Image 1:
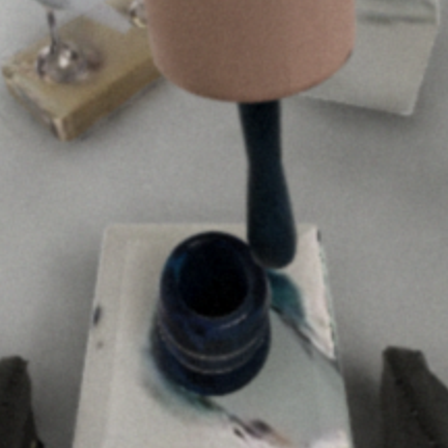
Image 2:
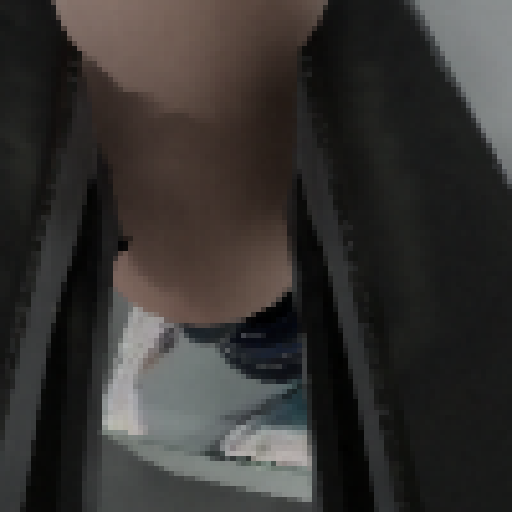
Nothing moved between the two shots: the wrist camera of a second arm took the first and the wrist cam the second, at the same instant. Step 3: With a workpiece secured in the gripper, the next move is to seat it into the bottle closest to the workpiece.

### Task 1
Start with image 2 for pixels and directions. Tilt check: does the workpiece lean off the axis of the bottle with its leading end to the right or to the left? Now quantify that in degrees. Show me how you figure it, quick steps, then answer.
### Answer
Leading end at [208, 326]
50 mm back along its center line: [195, 80]
If it were straight, that would be at [18, 136]
The difference has a component of 171.7 px to the right
At about 17.05 px/mm, that's 171.7 / 17.05 = 10.1 mm
Its tail end leans asin(10.1 / 50) = 12° that way, so its leading end points to the left
=> 12° left

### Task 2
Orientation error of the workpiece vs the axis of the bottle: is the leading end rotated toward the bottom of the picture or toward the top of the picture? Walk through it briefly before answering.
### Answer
Leading end at [208, 326]
50 mm back along its center line: [195, 80]
If it were straight, that would be at [18, 136]
The difference has a component of 51.4 px toward the top of the picture
At about 15.53 px/mm, that's 51.4 / 15.53 = 3.3 mm
Its tail end leans asin(3.3 / 50) = 4° that way, so its leading end points toward the bottom of the picture
=> Down

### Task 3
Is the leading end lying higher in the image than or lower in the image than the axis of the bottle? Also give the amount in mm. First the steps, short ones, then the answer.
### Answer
Leading end at [208, 326], bottle at [257, 283]
Gap along the axis ≈ 6.5 mm
Pushed straight in, it lands at [225, 342]
Its miss has a component of 56.8 px toward the bottom of the picture
Scale that way ≈ 10.74 px/mm
Offset = 56.8 / 10.74 = 5.3 mm
=> 5.3 mm lower

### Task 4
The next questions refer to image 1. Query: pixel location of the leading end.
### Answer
[274, 257]

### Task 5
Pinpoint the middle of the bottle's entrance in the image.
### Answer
[213, 277]

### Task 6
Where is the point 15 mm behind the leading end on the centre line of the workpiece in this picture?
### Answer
[262, 138]

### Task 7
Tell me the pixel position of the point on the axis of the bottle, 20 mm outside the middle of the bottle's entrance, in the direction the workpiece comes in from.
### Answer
[214, 160]

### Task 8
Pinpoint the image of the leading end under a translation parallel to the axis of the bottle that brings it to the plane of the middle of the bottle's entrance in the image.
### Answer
[270, 289]

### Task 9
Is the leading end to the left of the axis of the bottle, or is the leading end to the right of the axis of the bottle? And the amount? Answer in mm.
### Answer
6.0 mm right

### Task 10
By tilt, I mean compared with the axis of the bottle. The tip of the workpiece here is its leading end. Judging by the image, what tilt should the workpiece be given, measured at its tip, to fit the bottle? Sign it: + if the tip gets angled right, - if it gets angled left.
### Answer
-8°

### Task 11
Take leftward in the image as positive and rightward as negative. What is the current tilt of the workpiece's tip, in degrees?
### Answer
-8°
